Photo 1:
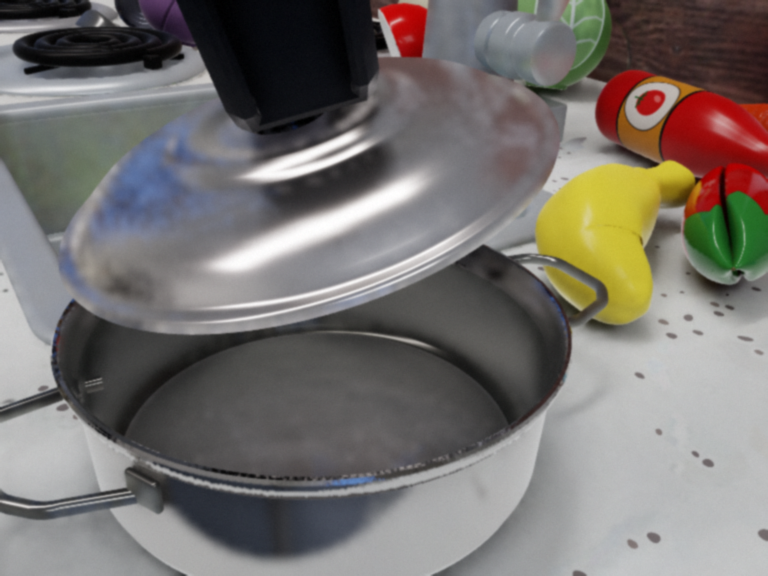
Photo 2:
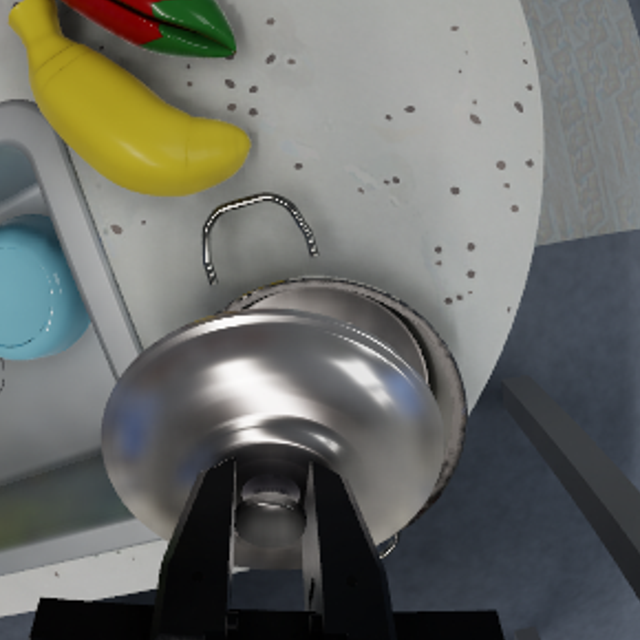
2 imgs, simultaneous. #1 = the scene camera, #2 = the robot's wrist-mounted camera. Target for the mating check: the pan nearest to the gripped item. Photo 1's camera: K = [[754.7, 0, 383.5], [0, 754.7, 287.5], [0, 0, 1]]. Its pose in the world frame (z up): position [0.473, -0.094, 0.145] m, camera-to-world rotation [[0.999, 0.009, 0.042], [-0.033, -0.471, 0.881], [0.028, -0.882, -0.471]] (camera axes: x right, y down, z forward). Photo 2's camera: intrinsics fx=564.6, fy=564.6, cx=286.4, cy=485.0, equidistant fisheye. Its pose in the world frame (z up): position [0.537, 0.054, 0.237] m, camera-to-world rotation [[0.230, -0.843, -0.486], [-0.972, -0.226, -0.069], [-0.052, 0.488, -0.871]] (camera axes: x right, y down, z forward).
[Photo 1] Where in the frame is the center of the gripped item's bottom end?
(306, 175)
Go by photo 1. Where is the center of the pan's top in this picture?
(319, 308)
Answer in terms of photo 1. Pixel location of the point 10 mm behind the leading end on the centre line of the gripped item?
(291, 129)
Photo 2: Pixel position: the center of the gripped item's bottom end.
(272, 462)
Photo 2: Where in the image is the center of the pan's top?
(316, 431)
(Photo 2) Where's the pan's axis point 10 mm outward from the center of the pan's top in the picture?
(316, 444)
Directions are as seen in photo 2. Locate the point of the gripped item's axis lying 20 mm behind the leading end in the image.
(270, 514)
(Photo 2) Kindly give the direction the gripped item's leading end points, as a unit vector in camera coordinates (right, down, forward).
[0.00, -0.71, 0.71]
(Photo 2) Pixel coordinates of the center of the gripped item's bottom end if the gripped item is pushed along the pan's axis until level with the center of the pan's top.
(277, 429)
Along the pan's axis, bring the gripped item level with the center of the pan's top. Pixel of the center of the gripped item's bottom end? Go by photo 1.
(308, 279)
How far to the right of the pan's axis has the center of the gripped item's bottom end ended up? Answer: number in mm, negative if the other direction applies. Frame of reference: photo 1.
-2.0
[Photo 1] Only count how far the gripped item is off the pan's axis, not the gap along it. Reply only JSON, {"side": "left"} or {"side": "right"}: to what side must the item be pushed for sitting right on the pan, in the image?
{"side": "right"}
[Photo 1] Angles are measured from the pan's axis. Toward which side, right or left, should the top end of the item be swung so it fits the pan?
right
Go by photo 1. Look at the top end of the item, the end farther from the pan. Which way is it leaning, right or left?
Left
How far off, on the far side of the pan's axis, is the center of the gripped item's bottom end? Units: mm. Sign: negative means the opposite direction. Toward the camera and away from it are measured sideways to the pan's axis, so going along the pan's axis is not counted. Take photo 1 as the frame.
12.5
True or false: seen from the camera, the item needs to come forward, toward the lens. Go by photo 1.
True
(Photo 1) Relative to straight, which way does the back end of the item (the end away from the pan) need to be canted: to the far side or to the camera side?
Far side
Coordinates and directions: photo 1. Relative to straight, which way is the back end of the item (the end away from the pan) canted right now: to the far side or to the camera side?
Camera side
